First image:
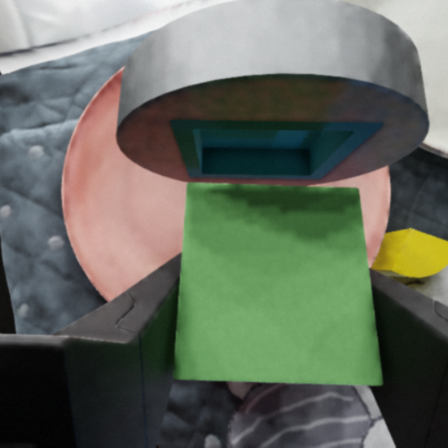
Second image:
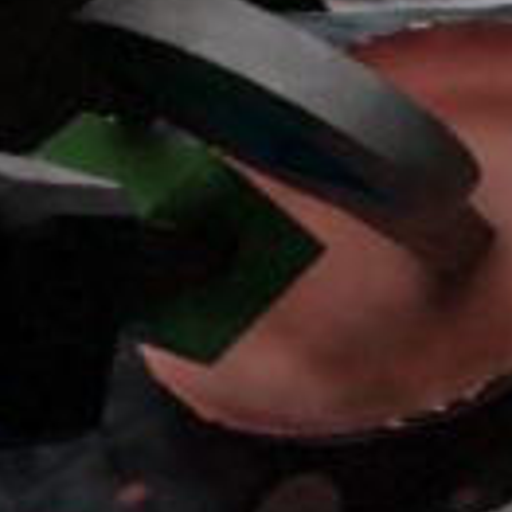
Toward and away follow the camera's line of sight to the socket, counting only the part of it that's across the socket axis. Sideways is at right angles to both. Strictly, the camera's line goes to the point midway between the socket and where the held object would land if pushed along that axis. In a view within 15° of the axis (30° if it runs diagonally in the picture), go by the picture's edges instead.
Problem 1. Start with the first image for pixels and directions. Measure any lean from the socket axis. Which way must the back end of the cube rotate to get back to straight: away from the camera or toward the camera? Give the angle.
Away from the camera, 6°
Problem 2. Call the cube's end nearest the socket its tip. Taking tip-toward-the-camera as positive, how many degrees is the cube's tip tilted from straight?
-6 degrees
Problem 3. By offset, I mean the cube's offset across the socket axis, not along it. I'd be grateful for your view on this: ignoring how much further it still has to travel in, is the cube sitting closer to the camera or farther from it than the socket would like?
closer
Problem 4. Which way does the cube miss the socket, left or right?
left
